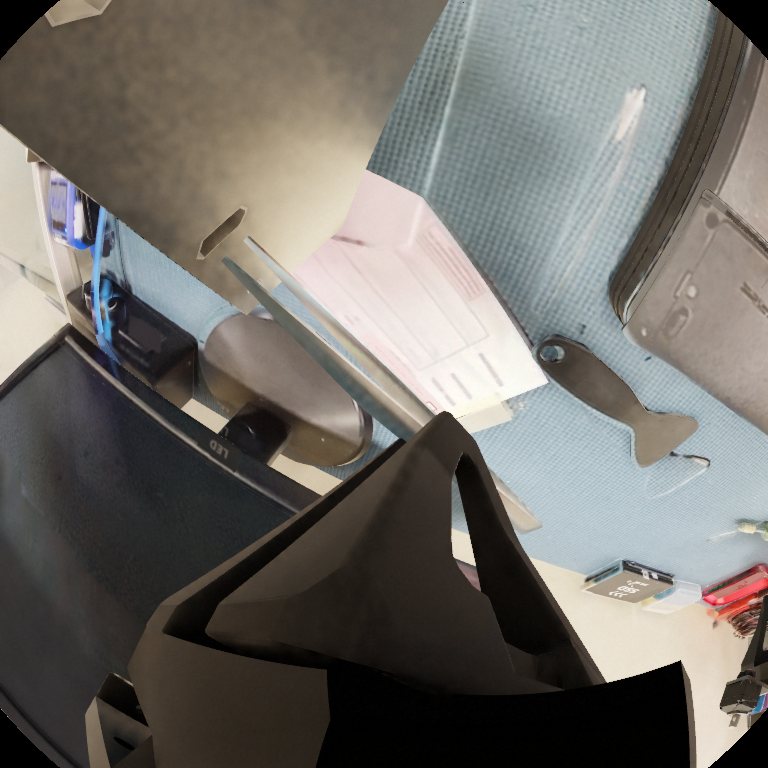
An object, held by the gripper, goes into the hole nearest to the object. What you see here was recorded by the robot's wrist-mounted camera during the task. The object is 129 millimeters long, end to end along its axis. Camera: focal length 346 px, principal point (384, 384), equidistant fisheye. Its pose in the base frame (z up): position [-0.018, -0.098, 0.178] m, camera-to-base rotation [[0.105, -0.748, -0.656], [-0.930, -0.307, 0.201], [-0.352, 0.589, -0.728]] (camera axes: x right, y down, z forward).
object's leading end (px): (234, 247)
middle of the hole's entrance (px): (221, 233)
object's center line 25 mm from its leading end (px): (306, 316)
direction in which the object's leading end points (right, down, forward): [-0.69, -0.66, -0.29]
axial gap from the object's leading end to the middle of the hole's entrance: 5.3 mm
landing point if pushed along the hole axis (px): (221, 233)
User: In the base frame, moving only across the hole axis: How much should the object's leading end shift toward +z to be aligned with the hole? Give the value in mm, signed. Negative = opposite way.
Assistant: 0.1
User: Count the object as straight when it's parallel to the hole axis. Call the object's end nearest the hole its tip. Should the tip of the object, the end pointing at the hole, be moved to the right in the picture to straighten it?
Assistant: Yes
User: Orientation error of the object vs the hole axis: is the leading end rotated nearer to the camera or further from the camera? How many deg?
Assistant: 3 degrees nearer
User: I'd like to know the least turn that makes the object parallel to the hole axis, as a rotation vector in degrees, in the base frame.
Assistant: [-3, 2, 1]
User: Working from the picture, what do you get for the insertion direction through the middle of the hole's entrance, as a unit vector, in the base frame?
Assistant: [0.60, 0.80, 0.00]
